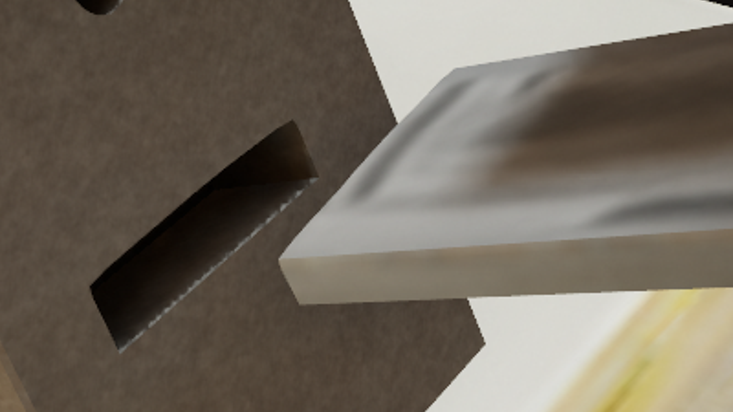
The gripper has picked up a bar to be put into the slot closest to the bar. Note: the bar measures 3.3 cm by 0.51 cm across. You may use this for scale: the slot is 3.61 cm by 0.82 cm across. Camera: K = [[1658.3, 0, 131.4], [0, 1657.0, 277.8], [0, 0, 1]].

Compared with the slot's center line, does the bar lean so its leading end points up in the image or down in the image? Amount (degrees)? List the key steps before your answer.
Leading end at (380, 177)
30 mm back along its center line: (680, 144)
If it were straight, that would be at (680, 142)
The difference has a component of 1.9 px down in the image
At about 12.63 px/mm, that's 1.9 / 12.63 = 0.2 mm
Its rear end leans asin(0.2 / 30) = 0° that way
=> 0 degrees
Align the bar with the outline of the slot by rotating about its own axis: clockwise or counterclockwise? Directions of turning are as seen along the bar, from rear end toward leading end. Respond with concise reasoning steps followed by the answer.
Across its leading end, its midline runs from (369, 154) to (391, 199)
Matched to the slot, that would run from (371, 153) to (390, 201)
So it's rolled about 5° counterclockwise
=> Clockwise
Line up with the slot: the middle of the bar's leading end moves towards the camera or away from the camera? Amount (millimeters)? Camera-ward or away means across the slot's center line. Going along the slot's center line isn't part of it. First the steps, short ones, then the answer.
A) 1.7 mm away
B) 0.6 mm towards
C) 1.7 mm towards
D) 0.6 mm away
Leading end at (380, 177), slot at (210, 226)
Gap along the axis ≈ 24.1 mm
Pushed straight in, it lands at (195, 198)
Its miss has a component of 11.8 px towards the camera
Scale that way ≈ 6.75 px/mm
Offset = 11.8 / 6.75 = 1.7 mm
=> A
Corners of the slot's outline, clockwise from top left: (85, 282), (291, 112), (319, 177), (120, 354)
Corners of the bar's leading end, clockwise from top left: (453, 62), (472, 107), (299, 304), (275, 257)
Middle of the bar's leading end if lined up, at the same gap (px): (395, 208)
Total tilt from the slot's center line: 0 degrees
